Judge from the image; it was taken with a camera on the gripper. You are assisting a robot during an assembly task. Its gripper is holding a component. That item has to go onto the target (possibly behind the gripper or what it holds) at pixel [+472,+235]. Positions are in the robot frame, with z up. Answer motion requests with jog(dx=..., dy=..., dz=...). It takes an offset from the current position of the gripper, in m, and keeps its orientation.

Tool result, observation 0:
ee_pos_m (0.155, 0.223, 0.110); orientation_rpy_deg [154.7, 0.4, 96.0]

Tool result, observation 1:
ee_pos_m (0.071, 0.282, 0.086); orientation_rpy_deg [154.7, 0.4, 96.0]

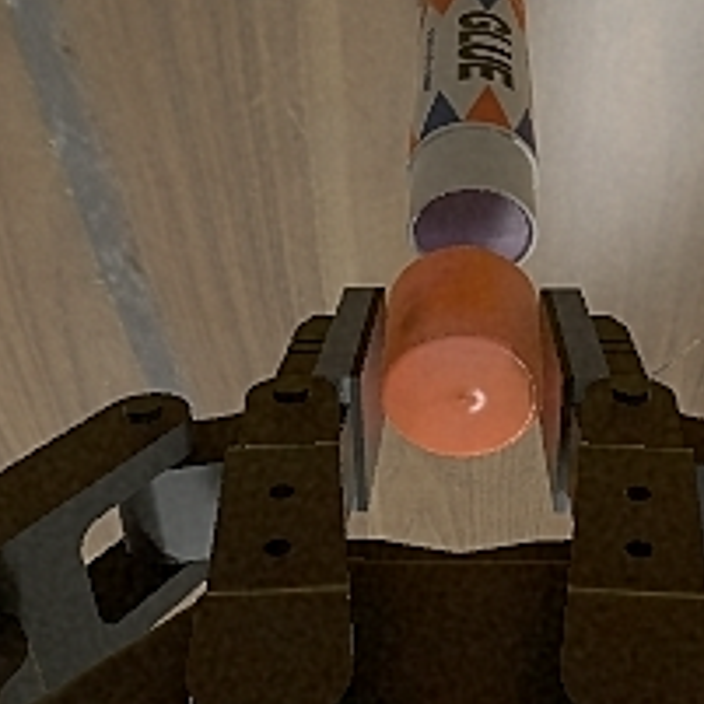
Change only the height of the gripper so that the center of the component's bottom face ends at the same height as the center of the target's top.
jog(dx=0.000, dy=0.000, dz=-0.017)
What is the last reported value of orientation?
[154.7, 0.4, 96.0]
